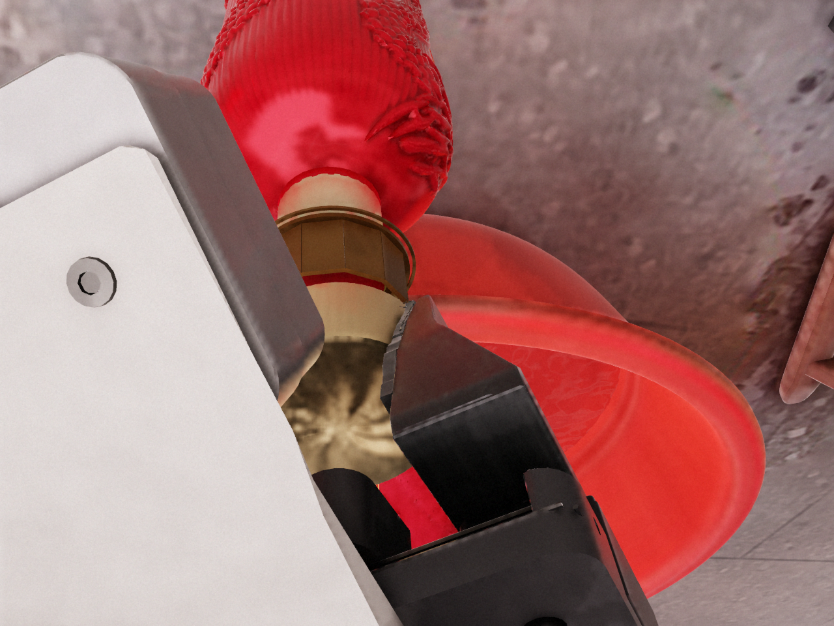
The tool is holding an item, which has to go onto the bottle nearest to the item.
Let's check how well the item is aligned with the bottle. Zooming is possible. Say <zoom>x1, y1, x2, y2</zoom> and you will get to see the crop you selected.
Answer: <zoom>100, 180, 480, 560</zoom>
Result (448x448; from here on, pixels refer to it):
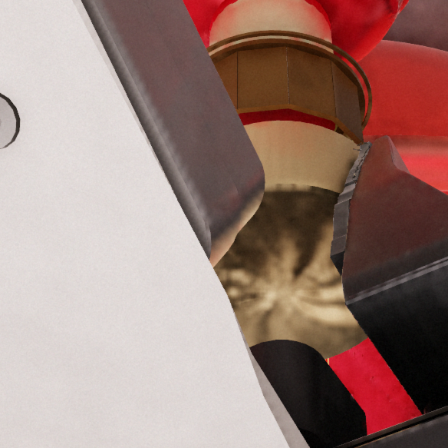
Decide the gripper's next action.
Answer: Tilt the item's rear end 14° away from the camera, pivoting on its leading end. Move the item 2.4 mm away from the camera. Then guide it straight on.
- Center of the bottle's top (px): (276, 168)
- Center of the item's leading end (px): (280, 212)
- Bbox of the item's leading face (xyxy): [167, 118, 389, 293]
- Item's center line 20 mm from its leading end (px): (282, 275)
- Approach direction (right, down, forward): [-0.09, -0.75, 0.65]
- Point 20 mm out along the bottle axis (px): (278, 240)
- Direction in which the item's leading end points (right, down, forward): [-0.10, -0.58, 0.81]
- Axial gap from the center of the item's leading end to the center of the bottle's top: 14.3 mm
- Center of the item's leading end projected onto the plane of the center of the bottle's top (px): (278, 161)
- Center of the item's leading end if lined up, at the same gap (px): (277, 219)
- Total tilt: 14°
